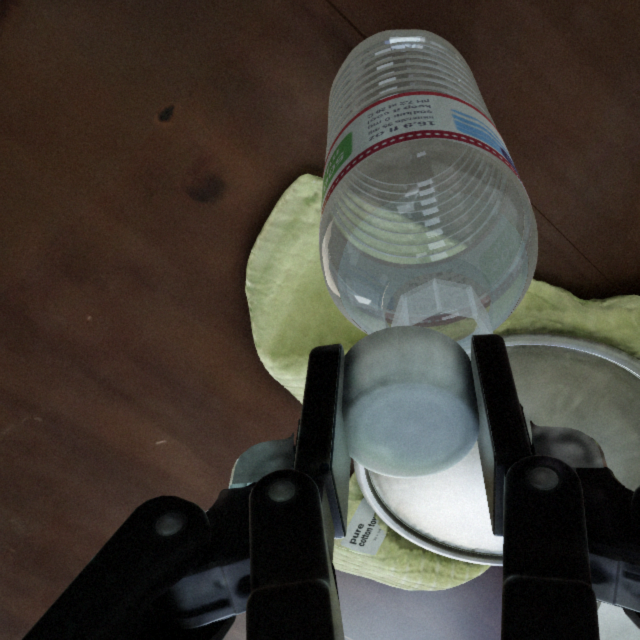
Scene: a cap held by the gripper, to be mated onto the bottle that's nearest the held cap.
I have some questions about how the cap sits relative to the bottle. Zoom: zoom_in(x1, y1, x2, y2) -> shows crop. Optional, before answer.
zoom_in(260, 210, 550, 500)
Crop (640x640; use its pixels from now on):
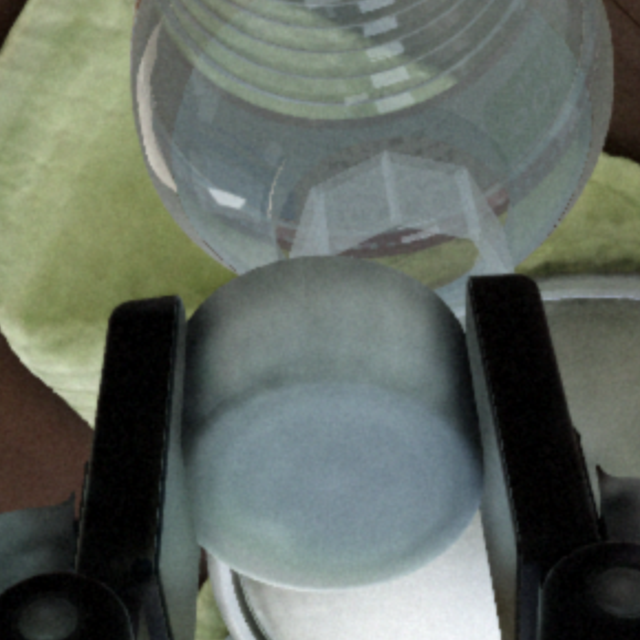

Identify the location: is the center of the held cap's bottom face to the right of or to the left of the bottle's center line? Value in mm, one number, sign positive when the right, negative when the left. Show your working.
Leading end at (321, 373), bottle at (407, 305)
Gap along the axis ≈ 17.4 mm
Pushed straight on, it lands at (311, 272)
Its miss has a component of 90.7 px to the left
Scale that way ≈ 9.18 px/mm
Offset = 90.7 / 9.18 = 9.9 mm
Answer: -9.9

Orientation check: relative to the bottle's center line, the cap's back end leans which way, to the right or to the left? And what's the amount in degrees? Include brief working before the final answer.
Leading end at (321, 373)
10 mm back along its center line: (324, 440)
If it were straight, that would be at (327, 439)
The difference has a component of 3.1 px to the left
At about 10.5 px/mm, that's 3.1 / 10.5 = 0.3 mm
Its back end leans asin(0.3 / 10) = 2° that way, so its leading end points to the right
Answer: Left, 2°

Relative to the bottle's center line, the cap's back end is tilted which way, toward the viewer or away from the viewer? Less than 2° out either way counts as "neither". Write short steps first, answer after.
Leading end at (321, 373)
10 mm back along its center line: (324, 440)
If it were straight, that would be at (327, 439)
The difference has a component of 1.2 px away from the viewer
At about 7.9 px/mm, that's 1.2 / 7.9 = 0.2 mm
Its back end leans asin(0.2 / 10) = 1° that way, so its leading end points toward the viewer
Answer: neither

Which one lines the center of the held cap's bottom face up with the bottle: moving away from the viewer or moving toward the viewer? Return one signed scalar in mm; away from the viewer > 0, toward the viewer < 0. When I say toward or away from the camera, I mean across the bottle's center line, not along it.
6.1
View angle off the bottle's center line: 37°
